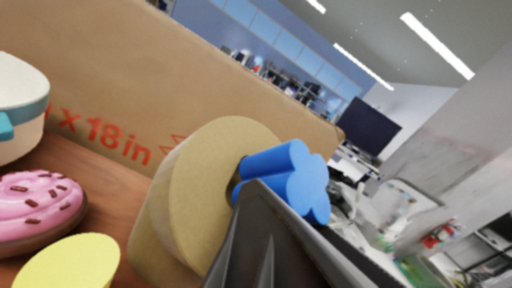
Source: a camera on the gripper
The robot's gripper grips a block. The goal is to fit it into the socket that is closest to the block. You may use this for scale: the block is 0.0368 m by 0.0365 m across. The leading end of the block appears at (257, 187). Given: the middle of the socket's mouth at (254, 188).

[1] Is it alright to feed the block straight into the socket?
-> Not yet. Roll the block 14° clockwise, as seen from its tail end. Then push it straight in.

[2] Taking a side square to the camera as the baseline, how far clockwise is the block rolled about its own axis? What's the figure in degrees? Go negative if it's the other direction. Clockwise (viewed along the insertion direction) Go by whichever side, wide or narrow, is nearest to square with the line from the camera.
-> 23

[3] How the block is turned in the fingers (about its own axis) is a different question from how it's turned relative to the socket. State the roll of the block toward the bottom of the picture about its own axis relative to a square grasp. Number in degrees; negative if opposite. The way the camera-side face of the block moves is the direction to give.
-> 5

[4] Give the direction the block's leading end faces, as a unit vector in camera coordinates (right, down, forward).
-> [-0.66, 0.28, 0.70]

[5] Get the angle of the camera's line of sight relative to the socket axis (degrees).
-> 42

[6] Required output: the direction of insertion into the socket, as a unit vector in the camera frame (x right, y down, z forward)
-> [-0.67, 0.26, 0.69]

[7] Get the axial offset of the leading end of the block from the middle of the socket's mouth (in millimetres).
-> 3.2

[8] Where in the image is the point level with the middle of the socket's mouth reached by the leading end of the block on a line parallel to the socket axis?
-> (254, 187)

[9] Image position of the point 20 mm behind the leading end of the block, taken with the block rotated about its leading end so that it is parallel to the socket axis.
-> (281, 185)
